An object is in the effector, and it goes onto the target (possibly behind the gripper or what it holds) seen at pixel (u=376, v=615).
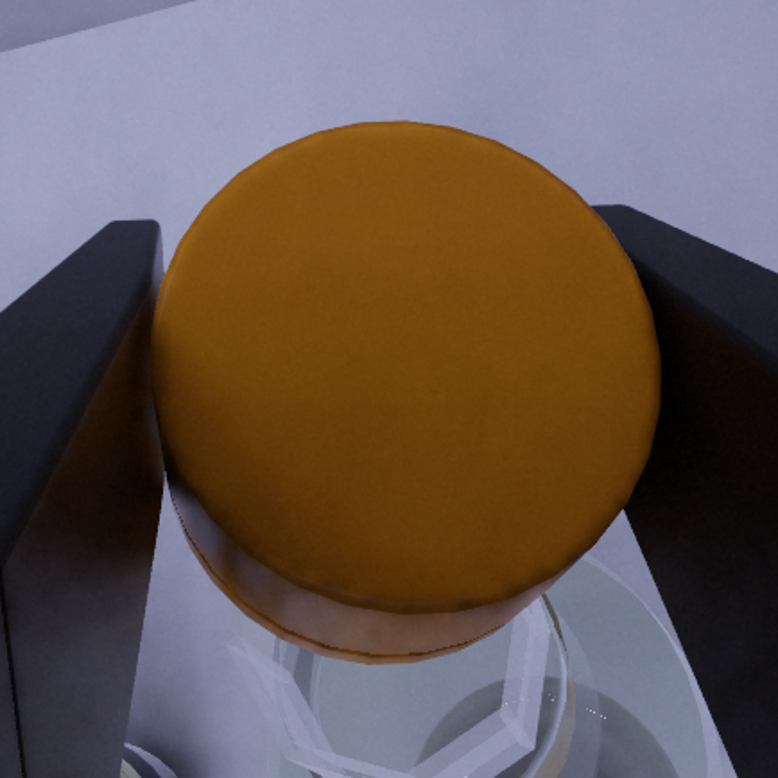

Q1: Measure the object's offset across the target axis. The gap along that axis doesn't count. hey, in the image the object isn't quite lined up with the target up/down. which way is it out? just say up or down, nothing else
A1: up
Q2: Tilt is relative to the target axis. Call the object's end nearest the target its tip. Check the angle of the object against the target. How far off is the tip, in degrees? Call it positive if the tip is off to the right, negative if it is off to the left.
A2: -14°
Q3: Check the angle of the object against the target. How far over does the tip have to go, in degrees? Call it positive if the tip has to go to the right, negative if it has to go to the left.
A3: +14°
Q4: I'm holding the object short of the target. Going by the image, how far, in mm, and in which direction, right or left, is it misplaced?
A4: 3.7 mm, right
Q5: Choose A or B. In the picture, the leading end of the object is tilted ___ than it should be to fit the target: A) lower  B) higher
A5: B
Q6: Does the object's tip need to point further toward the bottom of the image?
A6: Yes
